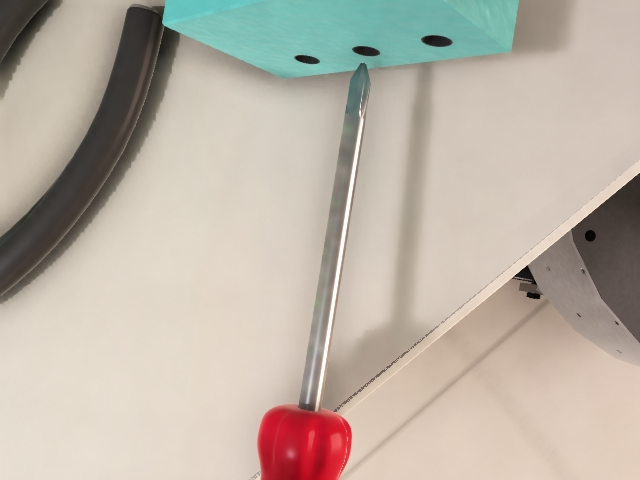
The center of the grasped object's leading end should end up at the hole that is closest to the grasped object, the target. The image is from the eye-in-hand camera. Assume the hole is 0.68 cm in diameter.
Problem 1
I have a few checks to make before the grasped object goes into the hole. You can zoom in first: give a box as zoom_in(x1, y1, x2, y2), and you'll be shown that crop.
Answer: zoom_in(280, 10, 430, 160)
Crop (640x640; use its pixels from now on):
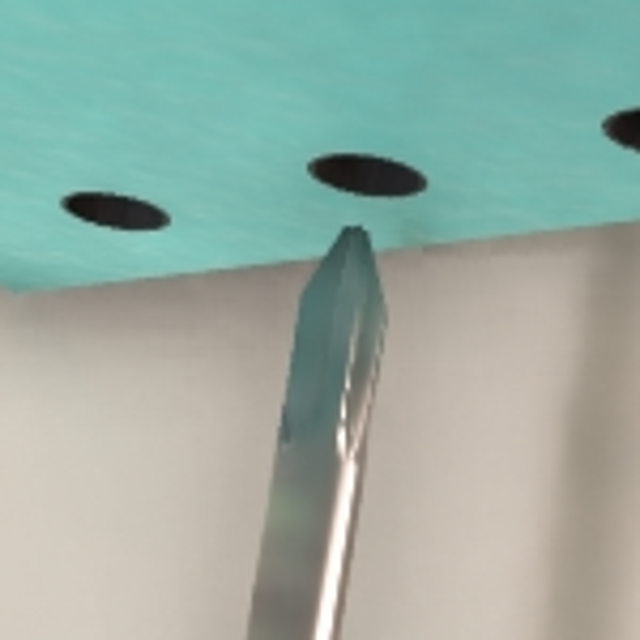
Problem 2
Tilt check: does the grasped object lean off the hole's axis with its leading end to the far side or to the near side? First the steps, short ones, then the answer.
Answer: If it were straight, the grasped object would be seen about 72° from end-on
It's seen about 67° from end-on
Its back end leans 72 - 67 = 5° to the near side, so its leading end points to the far side
Final answer: far side
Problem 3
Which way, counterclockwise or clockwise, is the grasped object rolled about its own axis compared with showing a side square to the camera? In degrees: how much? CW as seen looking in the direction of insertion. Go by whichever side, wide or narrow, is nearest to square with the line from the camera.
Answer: counterclockwise, 30°
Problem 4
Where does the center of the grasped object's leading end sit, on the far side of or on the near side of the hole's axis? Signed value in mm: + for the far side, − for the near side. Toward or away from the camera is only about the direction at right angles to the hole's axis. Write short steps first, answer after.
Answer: Leading end at [356, 229], hole at [367, 176]
Gap along the axis ≈ 2.8 mm
Pushed straight in, it lands at [363, 185]
Its miss has a component of 10.1 px to the far side
Scale that way ≈ 5.33 px/mm
Offset = 10.1 / 5.33 = 1.9 mm
Final answer: 1.9
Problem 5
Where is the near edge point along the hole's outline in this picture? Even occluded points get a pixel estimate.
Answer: [370, 157]
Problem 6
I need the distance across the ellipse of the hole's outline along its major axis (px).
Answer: 109 px
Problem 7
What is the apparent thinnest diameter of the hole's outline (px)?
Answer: 37 px
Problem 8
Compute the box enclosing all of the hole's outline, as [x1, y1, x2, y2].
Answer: [313, 155, 421, 195]
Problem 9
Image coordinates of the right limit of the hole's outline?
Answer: [421, 184]
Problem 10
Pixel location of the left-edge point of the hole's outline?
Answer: [313, 168]
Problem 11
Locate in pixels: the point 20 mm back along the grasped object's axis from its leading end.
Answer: [308, 532]
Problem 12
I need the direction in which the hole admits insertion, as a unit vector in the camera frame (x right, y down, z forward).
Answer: [0.15, -0.99, 0.03]
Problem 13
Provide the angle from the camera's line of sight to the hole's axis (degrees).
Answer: 71°
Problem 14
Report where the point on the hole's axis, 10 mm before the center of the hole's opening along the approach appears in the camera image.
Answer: [342, 332]
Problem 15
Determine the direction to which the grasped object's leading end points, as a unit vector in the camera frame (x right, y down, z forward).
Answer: [0.16, -0.98, 0.12]
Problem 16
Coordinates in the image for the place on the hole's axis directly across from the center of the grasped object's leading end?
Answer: [360, 220]
